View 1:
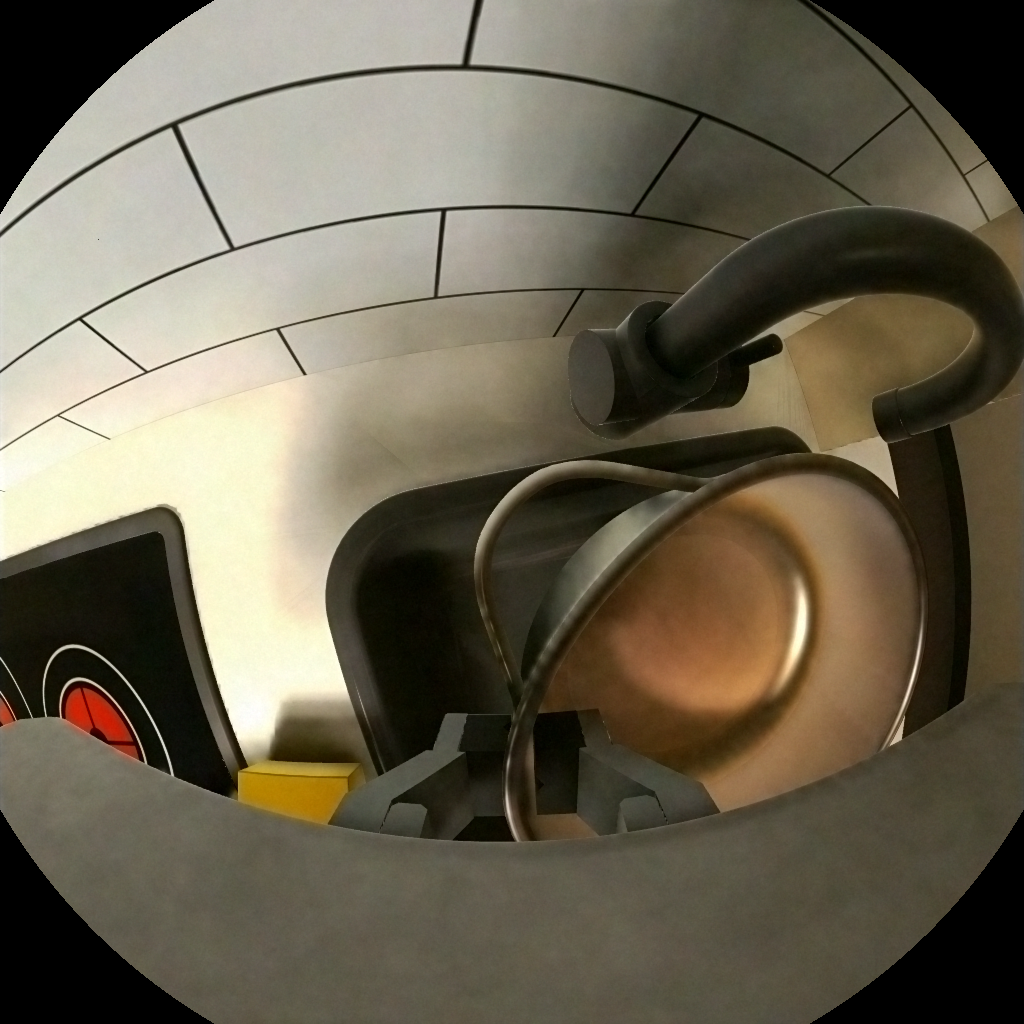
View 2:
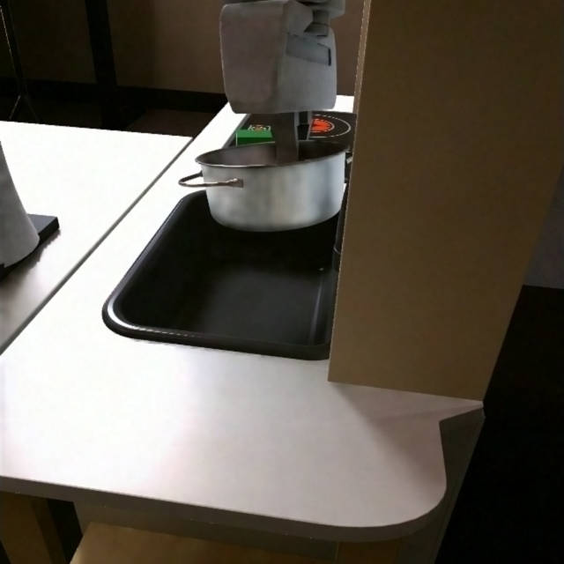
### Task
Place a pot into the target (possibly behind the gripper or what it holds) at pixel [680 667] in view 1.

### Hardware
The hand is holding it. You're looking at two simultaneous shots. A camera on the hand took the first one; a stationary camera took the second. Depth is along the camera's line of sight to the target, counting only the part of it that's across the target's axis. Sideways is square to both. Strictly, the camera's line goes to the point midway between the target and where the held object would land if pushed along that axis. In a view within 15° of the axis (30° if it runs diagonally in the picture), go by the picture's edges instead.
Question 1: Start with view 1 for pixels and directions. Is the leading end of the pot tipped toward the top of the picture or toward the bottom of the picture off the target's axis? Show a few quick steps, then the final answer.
Leading end at (684,653)
50 mm back along its center line: (775,732)
If it were straight, that would be at (802,691)
The difference has a component of 48.3 px toward the bottom of the picture
At about 4.44 px/mm, that's 48.3 / 4.44 = 10.9 mm
Its rear end leans asin(10.9 / 50) = 13° that way, so its leading end points toward the top of the picture
So: Up

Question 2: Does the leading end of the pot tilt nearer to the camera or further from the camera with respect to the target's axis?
Further

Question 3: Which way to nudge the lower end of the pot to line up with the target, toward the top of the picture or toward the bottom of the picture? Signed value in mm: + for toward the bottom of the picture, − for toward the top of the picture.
5.4

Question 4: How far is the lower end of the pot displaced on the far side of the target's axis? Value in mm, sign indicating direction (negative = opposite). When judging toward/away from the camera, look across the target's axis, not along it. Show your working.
View 1: leading end at (684,653), target at (680,667)
View 2: leading end at (277,216), target at (253,250)
Let g be the gap along the axis, d the offset away from view 1's camera, and s the offset downward in view 1
s ≈ -5.4 mm
In view 1 it looks -0.9 mm out along the axis: 0.62 g + 0.78 d + 0.02 s = -0.9
In view 2 it looks 28.2 mm out along the axis: 0.87 g - 0.33 d + 0.37 s = 28.2
Solving: g = 26.4 mm, d = -22.0 mm
So: -22.0

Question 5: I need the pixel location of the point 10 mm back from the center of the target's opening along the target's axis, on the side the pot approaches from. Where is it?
(695,673)

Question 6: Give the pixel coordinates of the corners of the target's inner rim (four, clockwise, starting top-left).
(333,534), (808,437), (839,710), (458,899)

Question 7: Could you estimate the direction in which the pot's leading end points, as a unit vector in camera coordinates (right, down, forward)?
[-0.06, -0.07, 1.00]

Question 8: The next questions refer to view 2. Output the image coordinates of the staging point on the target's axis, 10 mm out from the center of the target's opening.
(253,240)

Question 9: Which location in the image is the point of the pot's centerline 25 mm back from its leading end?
(275,186)

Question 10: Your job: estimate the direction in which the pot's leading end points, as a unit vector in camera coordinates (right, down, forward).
[0.08, 0.92, 0.37]

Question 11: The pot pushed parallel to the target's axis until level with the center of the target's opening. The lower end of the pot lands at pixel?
(276,244)

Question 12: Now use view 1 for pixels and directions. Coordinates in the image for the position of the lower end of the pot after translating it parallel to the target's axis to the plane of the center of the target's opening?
(644,639)
